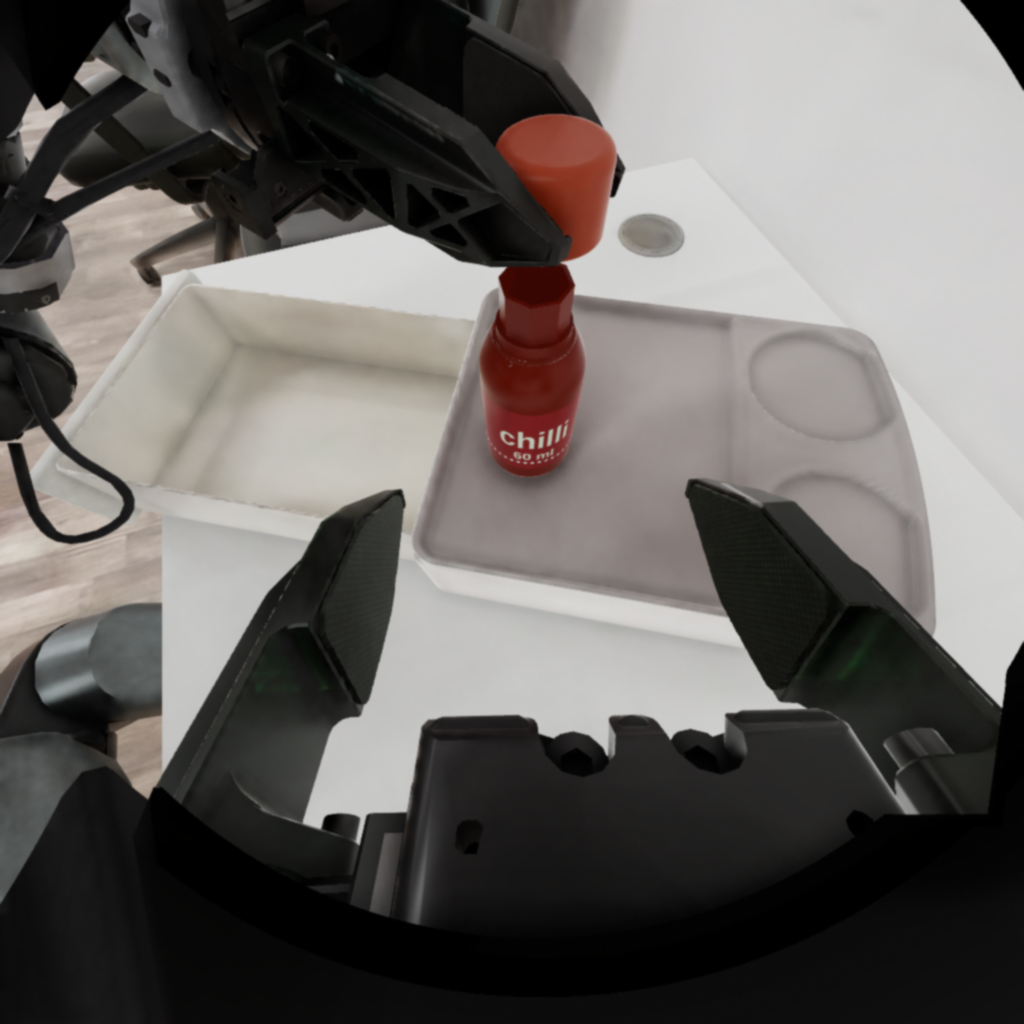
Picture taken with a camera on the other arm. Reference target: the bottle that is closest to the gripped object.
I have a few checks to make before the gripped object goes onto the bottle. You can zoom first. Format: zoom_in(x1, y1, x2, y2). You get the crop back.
zoom_in(400, 100, 670, 370)
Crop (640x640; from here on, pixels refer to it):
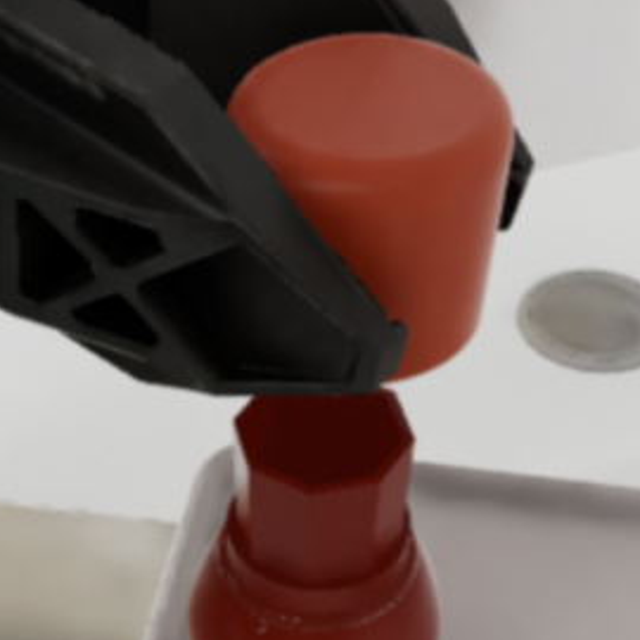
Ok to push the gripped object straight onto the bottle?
Not yet. Shift the gripped object 3 mm left. Then slide it straight on.
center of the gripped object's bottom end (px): (355, 306)
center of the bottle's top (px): (324, 430)
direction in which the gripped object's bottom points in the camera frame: [0.01, 0.42, 0.91]
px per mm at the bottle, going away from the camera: 5.1
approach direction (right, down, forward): [0.01, 0.39, 0.92]
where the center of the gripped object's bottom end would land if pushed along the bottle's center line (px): (346, 427)
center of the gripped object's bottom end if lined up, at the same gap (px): (330, 309)
